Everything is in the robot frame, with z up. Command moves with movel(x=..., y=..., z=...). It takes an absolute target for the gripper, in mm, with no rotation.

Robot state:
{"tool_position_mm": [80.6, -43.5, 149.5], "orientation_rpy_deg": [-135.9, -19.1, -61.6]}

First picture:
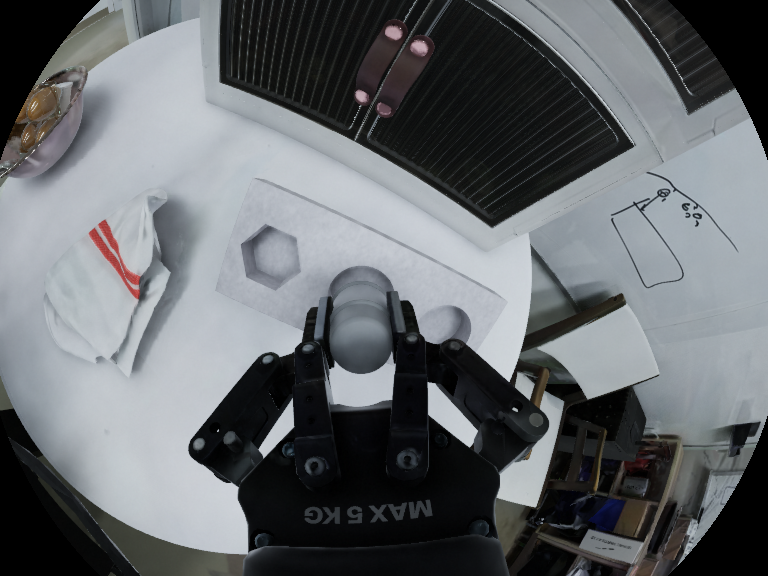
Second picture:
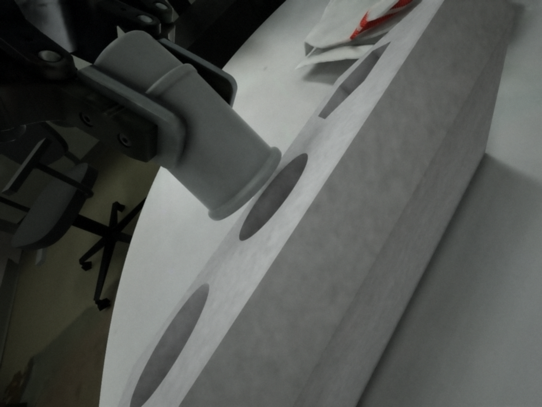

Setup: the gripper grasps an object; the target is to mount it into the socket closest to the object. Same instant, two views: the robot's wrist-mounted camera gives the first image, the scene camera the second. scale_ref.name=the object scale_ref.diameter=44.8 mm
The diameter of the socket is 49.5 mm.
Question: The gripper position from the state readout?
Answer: [80.6, -43.5, 149.5]

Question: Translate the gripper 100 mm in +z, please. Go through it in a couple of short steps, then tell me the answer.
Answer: Now at [80.6, -43.5, 149.5]
Move by [0.0, 0.0, 100.0]
x: 80.6 + 0.0 = 80.6
y: -43.5 + 0.0 = -43.5
z: 149.5 + 100.0 = 249.5
So: movel(x=80.6, y=-43.5, z=249.5)

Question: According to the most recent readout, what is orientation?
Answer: [-135.9, -19.1, -61.6]
